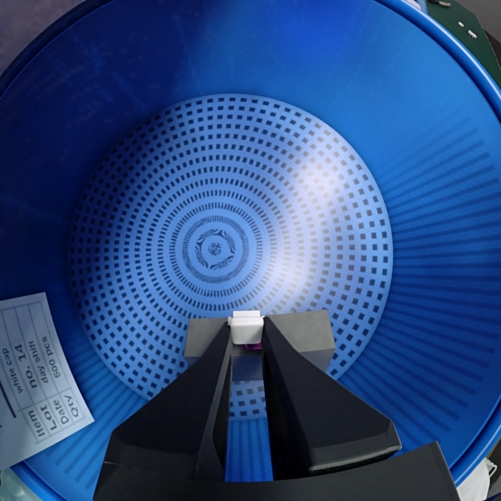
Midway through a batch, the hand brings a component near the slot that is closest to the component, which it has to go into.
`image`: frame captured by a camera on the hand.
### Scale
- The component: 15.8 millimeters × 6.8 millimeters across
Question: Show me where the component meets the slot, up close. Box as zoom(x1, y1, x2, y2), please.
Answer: zoom(190, 270, 300, 380)
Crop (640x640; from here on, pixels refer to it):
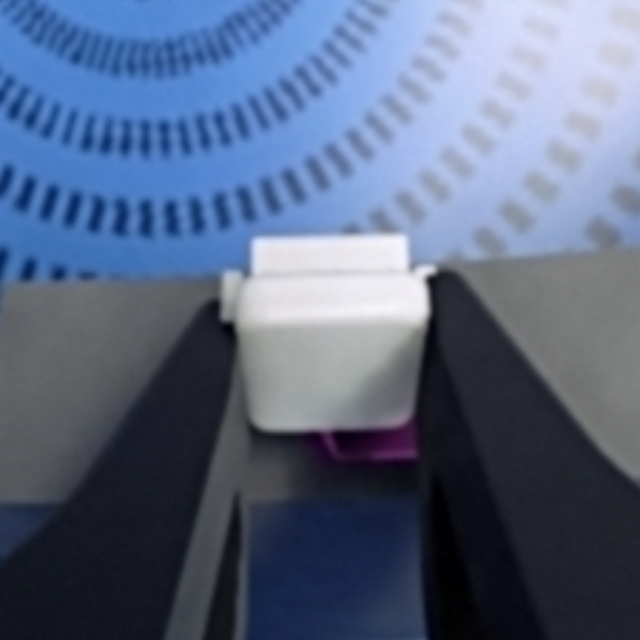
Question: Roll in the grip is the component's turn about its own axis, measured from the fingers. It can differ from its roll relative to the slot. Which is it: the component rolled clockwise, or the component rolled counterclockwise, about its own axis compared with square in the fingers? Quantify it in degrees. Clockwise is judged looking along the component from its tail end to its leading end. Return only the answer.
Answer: 1° counterclockwise
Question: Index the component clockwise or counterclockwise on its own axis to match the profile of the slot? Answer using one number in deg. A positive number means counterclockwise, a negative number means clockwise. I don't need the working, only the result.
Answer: -2
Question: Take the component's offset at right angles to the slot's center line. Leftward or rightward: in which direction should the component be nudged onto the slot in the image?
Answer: Rightward
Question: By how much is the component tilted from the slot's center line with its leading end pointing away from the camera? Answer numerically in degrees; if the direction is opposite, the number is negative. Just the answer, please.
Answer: 9
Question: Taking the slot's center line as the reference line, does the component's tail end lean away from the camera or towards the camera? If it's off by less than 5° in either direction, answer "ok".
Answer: towards
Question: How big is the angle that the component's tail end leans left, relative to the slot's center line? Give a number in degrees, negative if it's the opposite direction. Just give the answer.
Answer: -5
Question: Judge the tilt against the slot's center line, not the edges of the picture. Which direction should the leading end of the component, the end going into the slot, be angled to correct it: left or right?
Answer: right
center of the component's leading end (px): x=329, y=396
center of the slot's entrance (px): x=415, y=416
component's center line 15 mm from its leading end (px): x=330, y=325
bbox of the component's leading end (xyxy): [251, 357, 409, 434]
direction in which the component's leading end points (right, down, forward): [-0.02, 0.66, 0.75]
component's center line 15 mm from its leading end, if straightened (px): x=306, y=301
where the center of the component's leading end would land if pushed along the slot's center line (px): x=336, y=422
